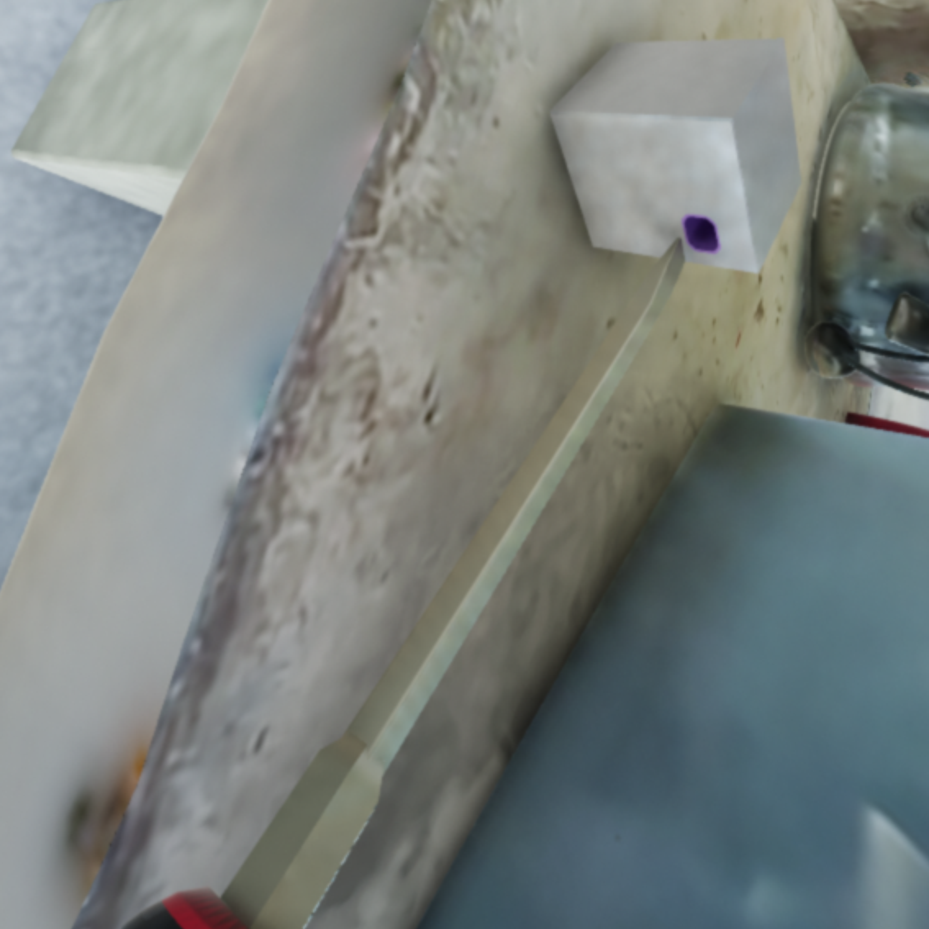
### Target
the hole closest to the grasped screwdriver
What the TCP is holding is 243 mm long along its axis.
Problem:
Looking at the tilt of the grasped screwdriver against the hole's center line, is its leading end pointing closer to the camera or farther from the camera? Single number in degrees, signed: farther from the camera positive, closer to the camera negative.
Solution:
5
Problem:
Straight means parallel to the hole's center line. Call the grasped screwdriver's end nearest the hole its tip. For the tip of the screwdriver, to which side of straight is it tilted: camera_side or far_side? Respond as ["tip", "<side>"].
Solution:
["tip", "far_side"]
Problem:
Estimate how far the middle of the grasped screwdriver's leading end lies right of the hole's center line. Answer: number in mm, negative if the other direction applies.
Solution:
-2.2
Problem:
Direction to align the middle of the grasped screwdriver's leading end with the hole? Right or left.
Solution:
right
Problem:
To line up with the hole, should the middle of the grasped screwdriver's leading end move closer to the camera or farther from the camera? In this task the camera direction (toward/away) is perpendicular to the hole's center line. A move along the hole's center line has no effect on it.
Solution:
closer
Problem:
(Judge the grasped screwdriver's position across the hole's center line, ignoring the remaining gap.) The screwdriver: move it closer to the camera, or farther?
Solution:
Closer
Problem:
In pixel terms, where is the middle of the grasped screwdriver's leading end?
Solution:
(681, 249)
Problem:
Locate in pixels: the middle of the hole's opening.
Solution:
(701, 234)
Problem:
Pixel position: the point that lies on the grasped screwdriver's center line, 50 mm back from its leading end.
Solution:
(593, 390)
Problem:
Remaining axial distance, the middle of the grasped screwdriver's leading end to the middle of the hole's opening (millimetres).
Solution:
1.6 mm
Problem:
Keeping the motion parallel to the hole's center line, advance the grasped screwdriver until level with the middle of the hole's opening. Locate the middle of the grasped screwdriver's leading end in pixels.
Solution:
(684, 245)
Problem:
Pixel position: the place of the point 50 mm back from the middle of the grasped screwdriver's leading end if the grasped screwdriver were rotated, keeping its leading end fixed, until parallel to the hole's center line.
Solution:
(590, 401)
